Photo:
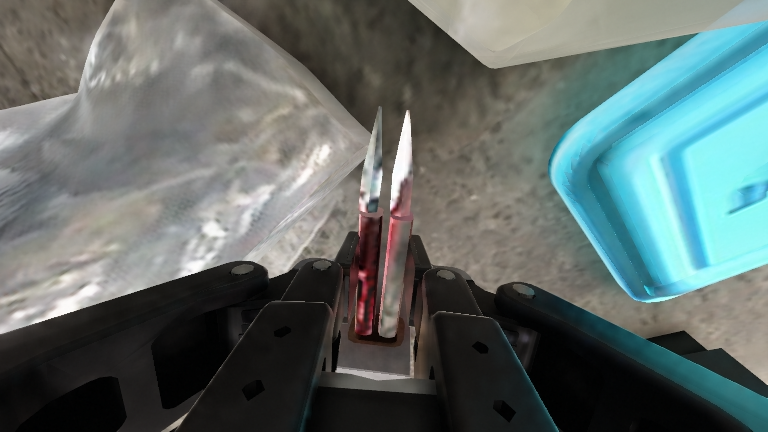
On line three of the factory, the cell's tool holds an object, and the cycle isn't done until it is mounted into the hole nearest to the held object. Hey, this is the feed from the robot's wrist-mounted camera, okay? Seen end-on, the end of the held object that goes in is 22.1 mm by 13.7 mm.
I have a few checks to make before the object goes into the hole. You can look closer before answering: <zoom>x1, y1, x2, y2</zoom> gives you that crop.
<zoom>270, 190, 460, 380</zoom>
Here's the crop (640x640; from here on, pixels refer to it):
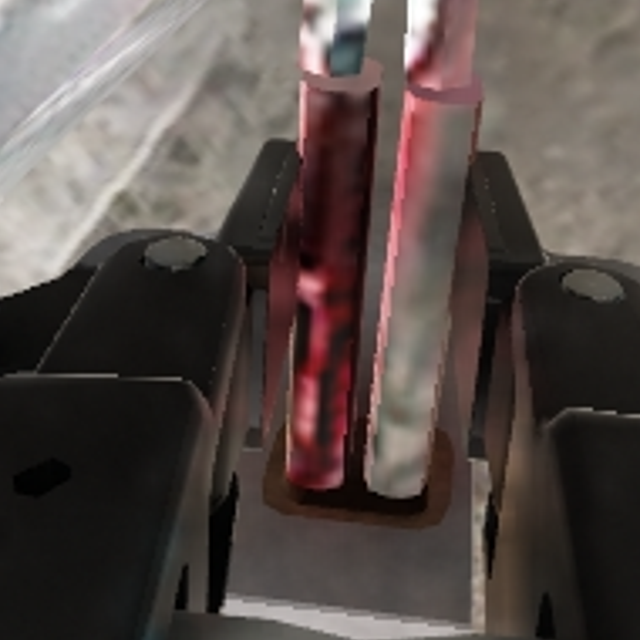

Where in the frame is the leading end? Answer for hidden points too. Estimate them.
(358,457)

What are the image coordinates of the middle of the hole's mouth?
(360,466)

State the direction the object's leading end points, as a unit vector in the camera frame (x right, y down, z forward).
[-0.09, 0.93, 0.35]

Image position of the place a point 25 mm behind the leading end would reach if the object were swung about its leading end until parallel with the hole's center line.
(359,337)

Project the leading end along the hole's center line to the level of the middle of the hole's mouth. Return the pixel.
(358,465)

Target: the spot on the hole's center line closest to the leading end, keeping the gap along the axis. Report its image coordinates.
(360,458)

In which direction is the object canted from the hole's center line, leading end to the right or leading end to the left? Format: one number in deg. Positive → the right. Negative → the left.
-3.9

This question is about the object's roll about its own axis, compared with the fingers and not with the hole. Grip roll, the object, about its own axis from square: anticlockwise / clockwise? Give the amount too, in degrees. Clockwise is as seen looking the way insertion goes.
0.3 degrees anticlockwise

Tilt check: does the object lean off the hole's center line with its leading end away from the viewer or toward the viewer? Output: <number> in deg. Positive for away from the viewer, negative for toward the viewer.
-5.6

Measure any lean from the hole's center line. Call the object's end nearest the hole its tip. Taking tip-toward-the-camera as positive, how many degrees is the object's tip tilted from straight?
5.6 degrees

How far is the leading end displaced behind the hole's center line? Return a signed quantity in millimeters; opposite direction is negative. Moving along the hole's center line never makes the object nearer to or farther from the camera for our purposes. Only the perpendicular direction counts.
0
